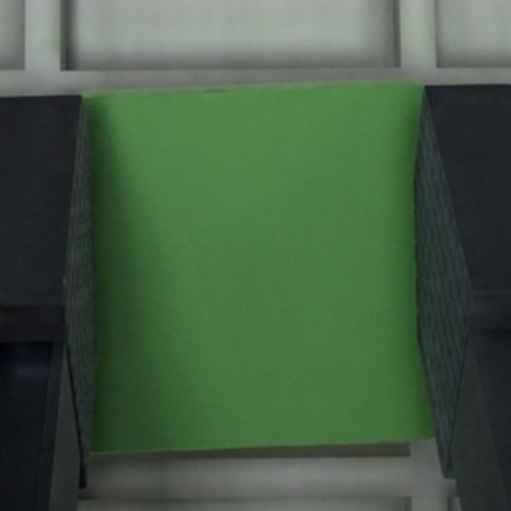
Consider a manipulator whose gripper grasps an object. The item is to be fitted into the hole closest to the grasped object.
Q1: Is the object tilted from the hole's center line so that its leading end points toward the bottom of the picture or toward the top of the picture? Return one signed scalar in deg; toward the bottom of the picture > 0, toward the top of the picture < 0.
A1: -6
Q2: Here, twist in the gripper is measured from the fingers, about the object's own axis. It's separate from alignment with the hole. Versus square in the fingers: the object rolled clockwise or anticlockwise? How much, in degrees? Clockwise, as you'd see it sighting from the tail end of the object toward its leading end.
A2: 1° anticlockwise
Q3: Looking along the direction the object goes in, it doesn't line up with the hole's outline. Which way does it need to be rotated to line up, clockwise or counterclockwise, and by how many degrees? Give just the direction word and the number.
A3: clockwise 2
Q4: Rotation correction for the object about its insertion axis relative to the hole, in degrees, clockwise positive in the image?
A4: +2
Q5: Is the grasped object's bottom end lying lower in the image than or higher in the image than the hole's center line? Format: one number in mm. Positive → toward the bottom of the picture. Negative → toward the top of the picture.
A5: -2.2
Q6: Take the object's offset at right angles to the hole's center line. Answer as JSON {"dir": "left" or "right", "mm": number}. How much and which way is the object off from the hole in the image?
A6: {"dir": "right", "mm": 1.4}
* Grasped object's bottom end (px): (252, 257)
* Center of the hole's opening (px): (233, 280)
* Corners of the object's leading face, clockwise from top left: (72, 90), (419, 77), (431, 422), (86, 436)
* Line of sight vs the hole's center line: 8°
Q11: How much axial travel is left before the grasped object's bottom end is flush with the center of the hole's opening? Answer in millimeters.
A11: Can't tell exactly when looking along the axis: roughly 1 to 12 mm. A look from the side would settle it.
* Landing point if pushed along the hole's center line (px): (251, 252)
